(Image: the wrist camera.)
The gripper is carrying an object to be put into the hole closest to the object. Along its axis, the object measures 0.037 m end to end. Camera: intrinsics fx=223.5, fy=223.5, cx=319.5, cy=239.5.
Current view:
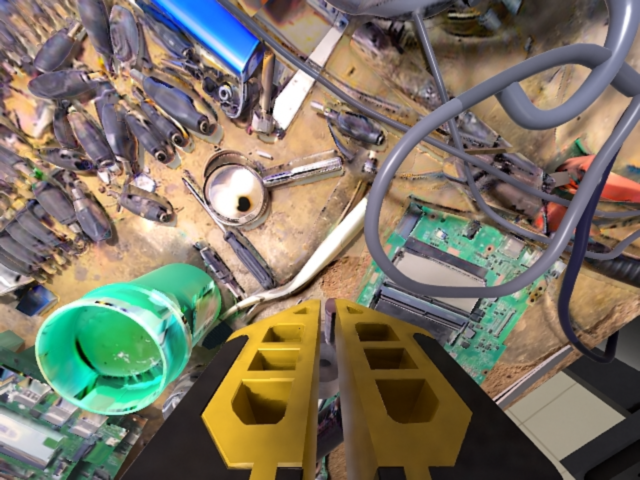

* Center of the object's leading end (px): [331, 344]
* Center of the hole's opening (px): [323, 354]
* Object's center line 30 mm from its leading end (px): [333, 313]
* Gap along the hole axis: 6.8 mm
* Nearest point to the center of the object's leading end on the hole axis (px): [324, 349]
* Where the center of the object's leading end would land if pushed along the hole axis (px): [330, 350]
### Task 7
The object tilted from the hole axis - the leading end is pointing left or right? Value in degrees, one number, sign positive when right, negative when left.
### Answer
1
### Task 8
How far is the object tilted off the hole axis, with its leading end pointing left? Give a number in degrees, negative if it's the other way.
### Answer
-1
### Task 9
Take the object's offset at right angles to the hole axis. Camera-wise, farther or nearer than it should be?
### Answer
Farther
